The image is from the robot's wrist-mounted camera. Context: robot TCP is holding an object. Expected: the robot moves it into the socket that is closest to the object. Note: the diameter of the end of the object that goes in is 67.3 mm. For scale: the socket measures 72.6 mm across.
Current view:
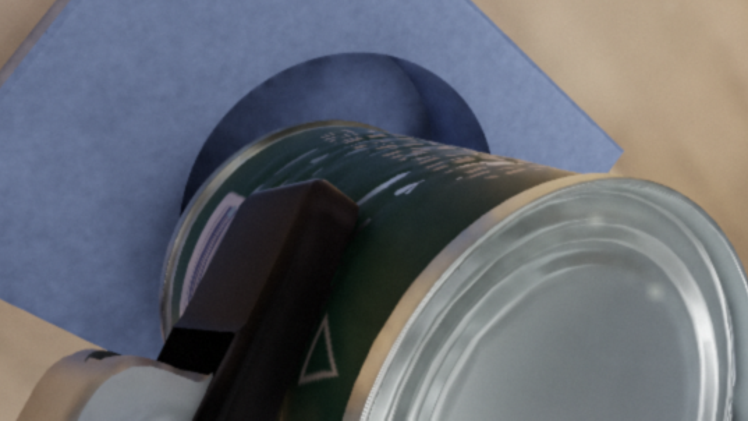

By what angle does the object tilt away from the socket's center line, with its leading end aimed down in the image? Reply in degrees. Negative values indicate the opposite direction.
8.1

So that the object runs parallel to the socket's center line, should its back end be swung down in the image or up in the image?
down

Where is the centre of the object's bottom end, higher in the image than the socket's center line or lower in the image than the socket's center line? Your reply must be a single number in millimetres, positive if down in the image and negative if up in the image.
10

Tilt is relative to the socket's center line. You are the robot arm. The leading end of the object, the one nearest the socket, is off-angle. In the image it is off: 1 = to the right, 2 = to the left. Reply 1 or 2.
2

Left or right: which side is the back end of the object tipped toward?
Right

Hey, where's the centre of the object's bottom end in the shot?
(322, 279)

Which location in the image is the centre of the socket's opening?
(350, 216)

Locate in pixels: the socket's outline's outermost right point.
(494, 193)

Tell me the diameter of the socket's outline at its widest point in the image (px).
335

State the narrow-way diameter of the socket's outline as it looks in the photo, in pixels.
290

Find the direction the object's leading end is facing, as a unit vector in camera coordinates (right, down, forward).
[-0.50, -0.09, 0.86]

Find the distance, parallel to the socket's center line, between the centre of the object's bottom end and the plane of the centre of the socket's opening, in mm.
8 mm

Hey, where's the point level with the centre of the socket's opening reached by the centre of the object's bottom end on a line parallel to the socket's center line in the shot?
(312, 263)

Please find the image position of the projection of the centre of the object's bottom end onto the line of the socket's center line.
(362, 230)
